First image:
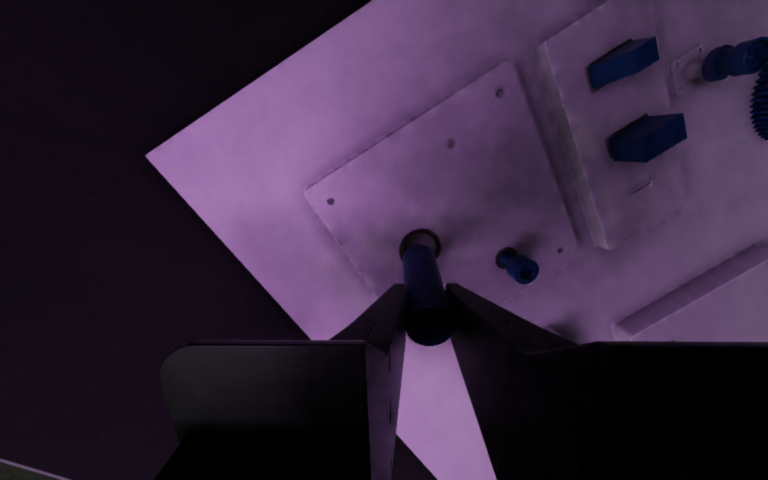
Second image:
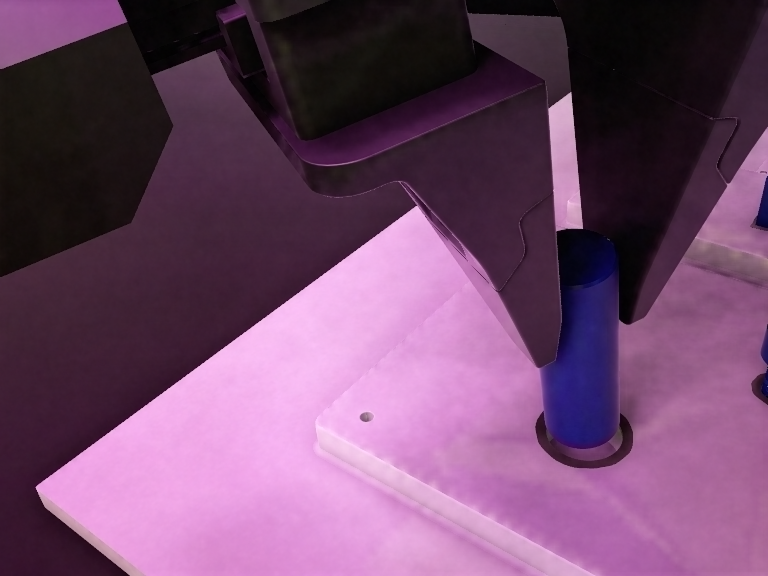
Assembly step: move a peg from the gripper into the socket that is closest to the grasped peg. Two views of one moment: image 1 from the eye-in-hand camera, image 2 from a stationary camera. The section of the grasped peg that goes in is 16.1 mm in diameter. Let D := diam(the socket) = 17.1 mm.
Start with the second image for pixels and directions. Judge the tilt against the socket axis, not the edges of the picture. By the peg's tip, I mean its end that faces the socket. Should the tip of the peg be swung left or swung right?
It should be swung left.

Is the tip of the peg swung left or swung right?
It's swung right.

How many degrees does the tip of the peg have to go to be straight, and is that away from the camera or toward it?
9.9°, toward the camera

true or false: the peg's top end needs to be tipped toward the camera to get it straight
false

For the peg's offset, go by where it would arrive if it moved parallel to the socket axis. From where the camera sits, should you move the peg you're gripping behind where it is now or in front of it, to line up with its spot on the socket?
Behind

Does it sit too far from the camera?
No.

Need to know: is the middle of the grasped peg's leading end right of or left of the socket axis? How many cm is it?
0.08 cm left
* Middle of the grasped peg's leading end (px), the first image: (418, 258)
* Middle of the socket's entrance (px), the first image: (420, 249)
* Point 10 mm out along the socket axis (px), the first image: (425, 256)
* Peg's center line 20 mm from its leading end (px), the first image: (422, 280)
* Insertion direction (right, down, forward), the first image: [-0.14, -0.32, 0.94]
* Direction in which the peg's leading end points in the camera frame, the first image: [0.03, -0.40, 0.91]
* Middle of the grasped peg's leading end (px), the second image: (581, 419)
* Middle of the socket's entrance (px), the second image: (584, 432)
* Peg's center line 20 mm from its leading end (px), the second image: (578, 361)
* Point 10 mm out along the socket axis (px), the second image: (587, 400)
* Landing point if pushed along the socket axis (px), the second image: (579, 442)
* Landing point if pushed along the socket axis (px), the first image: (415, 253)

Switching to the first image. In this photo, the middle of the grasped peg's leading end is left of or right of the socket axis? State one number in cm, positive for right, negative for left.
-0.25

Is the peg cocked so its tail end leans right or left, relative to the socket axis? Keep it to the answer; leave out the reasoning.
Left

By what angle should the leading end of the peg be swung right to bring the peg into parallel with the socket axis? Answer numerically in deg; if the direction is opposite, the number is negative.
-9.7
